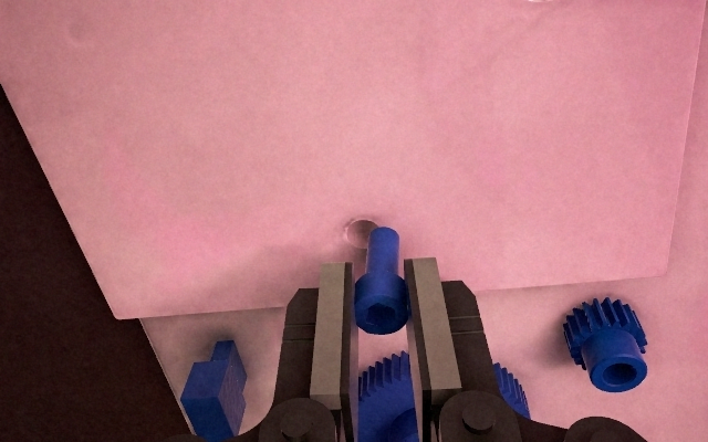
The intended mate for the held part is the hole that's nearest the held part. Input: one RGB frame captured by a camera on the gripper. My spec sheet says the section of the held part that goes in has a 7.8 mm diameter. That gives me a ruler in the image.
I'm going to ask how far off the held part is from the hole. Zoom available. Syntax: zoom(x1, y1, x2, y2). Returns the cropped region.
zoom(310, 210, 440, 340)
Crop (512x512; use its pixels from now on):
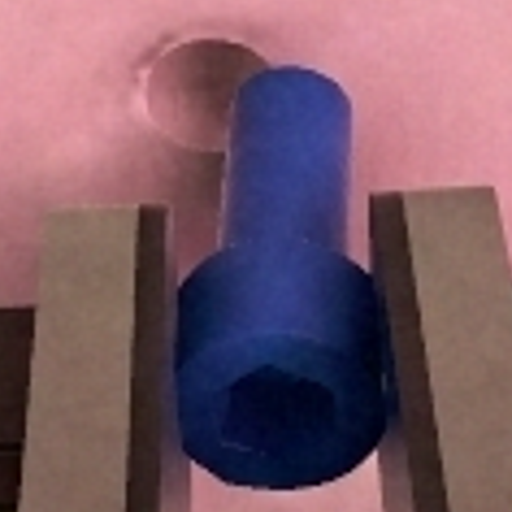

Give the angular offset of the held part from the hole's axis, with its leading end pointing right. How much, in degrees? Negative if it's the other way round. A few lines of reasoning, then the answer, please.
Leading end at [291, 110]
20 mm back along its center line: [279, 330]
If it were straight, that would be at [283, 314]
The difference has a component of 2.3 px left
At about 17.77 px/mm, that's 2.3 / 17.77 = 0.1 mm
Its tail end leans asin(0.1 / 20) = 0° that way
So: 0

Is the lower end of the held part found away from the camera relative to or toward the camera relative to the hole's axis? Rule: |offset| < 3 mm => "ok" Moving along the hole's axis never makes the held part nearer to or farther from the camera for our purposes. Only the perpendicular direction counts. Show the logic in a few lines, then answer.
Leading end at [291, 110], hole at [212, 97]
Gap along the axis ≈ 1.4 mm
Pushed straight in, it lands at [291, 97]
Its miss has a component of 4.6 px toward the camera
Scale that way ≈ 12.91 px/mm
Offset = 4.6 / 12.91 = 0.4 mm
So: ok

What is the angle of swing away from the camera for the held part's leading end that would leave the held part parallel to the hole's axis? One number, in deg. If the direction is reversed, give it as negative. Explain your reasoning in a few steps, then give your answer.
Leading end at [291, 110]
20 mm back along its center line: [279, 330]
If it were straight, that would be at [283, 314]
The difference has a component of 16.2 px away from the camera
At about 13.68 px/mm, that's 16.2 / 13.68 = 1.2 mm
Its tail end leans asin(1.2 / 20) = 3° that way, so its leading end points toward the camera
So: 3

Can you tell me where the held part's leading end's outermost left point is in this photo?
[229, 106]

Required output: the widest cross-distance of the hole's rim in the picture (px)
130

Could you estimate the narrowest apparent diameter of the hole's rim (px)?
108

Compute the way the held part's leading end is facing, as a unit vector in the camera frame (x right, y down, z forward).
[0.07, -0.60, 0.80]

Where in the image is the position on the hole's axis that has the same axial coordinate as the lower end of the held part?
[211, 110]

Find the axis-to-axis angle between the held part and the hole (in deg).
3
